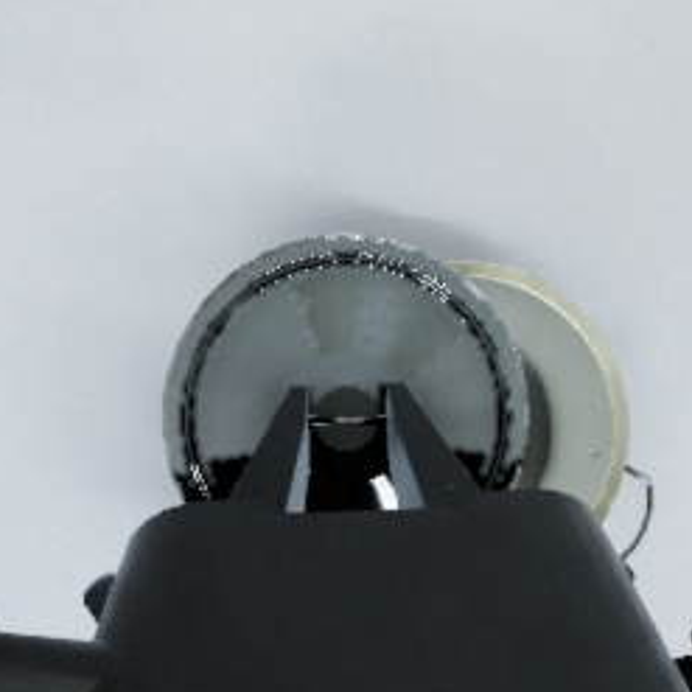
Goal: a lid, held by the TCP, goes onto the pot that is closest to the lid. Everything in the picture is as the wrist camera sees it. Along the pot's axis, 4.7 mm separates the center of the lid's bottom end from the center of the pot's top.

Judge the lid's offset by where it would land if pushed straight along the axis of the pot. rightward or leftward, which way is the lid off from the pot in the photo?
leftward
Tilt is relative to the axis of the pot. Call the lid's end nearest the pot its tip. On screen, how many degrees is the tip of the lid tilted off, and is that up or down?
3°, up
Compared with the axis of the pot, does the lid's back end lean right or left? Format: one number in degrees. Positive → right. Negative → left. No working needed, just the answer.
2
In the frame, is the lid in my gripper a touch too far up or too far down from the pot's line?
up
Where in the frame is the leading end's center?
[346, 418]
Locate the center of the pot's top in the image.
[467, 433]
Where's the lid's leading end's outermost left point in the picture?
[163, 417]
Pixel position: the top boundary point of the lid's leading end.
[344, 234]
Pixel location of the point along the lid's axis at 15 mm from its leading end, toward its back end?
[347, 420]
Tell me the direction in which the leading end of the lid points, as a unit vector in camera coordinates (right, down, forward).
[0.05, 0.09, 0.99]
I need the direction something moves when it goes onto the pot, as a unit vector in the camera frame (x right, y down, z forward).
[0.08, 0.15, 0.99]
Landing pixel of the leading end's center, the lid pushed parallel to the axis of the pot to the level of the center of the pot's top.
[346, 418]
